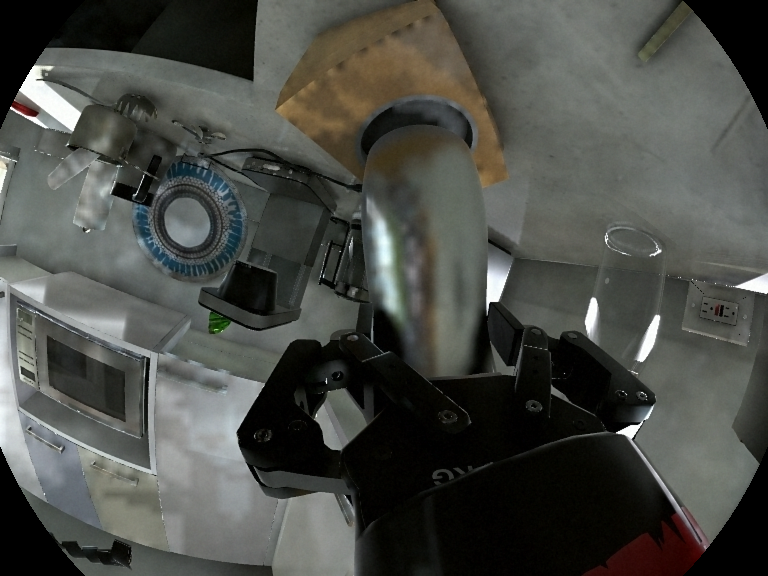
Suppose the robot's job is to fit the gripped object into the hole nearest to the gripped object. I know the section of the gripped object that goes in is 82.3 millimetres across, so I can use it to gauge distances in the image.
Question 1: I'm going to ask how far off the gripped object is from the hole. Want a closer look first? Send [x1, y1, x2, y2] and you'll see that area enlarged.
[190, 0, 640, 450]
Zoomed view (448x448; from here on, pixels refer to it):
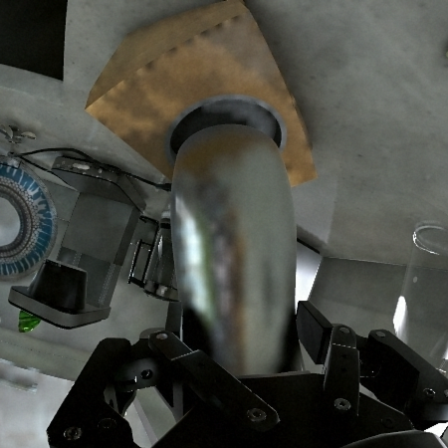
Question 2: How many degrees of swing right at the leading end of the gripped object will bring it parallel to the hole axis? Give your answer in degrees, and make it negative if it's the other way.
-7
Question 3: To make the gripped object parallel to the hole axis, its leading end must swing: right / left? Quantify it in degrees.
Left, 7 degrees
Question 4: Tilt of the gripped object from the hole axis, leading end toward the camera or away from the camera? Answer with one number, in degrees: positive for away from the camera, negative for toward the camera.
-3
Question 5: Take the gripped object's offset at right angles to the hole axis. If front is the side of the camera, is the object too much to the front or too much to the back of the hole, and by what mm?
Too much to the back, 8.0 mm.
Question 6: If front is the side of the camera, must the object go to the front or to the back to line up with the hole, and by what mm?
To the front, 8.0 mm.
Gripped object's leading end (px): (228, 158)
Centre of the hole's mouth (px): (226, 145)
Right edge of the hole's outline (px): (281, 134)
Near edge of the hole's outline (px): (214, 101)
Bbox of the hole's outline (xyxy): [170, 99, 281, 181]
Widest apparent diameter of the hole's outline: 113 px
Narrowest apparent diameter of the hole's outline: 80 px
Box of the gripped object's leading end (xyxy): [178, 123, 277, 186]
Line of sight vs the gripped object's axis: 50 degrees
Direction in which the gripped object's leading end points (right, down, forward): [0.00, -0.97, 0.25]
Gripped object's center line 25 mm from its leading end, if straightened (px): (234, 182)
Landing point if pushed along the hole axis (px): (226, 152)
